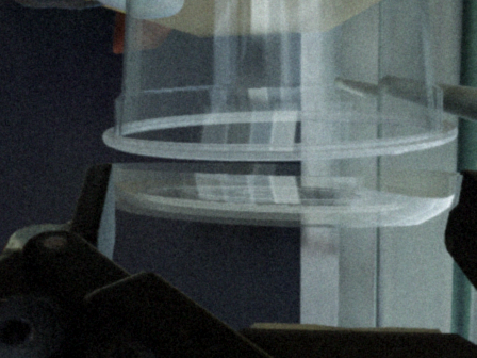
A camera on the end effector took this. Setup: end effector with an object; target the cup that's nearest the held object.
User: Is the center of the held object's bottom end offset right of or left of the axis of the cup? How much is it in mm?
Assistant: Left, 0.1 mm
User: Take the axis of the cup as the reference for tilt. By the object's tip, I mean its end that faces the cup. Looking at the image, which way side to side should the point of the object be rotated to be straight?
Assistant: Left
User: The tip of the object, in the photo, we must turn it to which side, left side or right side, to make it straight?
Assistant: left
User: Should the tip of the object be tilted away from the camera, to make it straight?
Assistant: No
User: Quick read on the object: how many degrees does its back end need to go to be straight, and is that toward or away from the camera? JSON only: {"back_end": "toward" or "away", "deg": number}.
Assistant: {"back_end": "away", "deg": 8}
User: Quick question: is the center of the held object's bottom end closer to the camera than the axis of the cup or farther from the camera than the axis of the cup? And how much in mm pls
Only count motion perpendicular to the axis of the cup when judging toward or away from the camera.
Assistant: Can't tell exactly from this view: somewhere between 7.0 mm closer and 4.0 mm farther. I'd look again from closer, or from another side.
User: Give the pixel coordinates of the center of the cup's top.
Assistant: [270, 136]
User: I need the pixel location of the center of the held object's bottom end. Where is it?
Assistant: [269, 168]
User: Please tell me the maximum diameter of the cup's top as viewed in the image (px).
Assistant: 353 px
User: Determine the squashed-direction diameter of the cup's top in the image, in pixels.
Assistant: 41 px
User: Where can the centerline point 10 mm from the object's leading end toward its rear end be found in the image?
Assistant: [268, 203]
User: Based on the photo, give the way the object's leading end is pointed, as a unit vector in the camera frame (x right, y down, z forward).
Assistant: [0.02, -1.00, -0.04]
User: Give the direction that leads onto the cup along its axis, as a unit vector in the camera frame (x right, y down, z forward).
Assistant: [-0.04, -0.99, -0.16]
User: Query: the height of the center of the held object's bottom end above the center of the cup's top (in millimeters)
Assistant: 8.7 mm
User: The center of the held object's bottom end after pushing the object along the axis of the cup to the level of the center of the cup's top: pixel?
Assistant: [269, 137]
